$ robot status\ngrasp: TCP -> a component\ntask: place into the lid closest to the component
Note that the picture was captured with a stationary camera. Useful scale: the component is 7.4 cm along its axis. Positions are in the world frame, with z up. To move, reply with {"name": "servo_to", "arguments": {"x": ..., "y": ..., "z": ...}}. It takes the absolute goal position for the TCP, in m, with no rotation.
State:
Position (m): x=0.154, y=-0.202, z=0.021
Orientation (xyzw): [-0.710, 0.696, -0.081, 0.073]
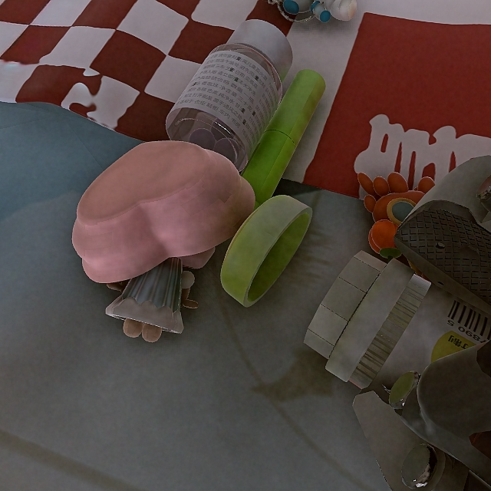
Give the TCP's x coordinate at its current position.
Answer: 0.154
